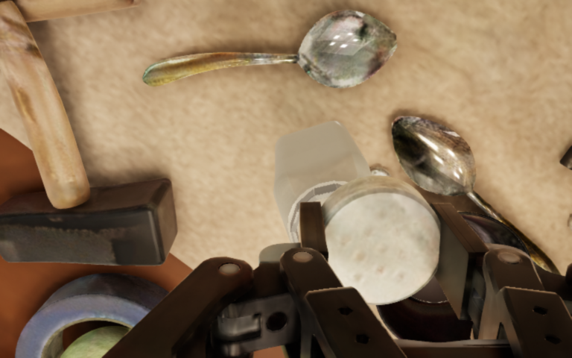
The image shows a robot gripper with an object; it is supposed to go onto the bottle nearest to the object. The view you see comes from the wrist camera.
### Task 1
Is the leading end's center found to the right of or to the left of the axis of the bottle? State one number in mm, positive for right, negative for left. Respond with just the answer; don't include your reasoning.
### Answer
+13.3

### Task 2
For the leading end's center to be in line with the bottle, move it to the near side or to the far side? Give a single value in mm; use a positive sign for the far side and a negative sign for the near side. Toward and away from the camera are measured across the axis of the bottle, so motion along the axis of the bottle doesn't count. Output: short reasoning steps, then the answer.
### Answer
Leading end at (372, 230), bottle at (335, 232)
Gap along the axis ≈ 23.2 mm
Pushed straight on, it lands at (362, 206)
Its miss has a component of 17.4 px to the near side
Scale that way ≈ 2.35 px/mm
Offset = 17.4 / 2.35 = 7.4 mm
So: +7.4

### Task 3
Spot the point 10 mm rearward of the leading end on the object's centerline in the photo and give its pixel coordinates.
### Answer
(377, 242)

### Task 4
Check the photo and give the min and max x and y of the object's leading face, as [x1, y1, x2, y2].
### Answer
[313, 174, 431, 282]

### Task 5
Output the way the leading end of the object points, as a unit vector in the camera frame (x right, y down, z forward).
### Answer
[-0.01, -0.30, 0.95]

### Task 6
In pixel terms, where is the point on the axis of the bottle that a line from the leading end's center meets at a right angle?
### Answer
(341, 259)
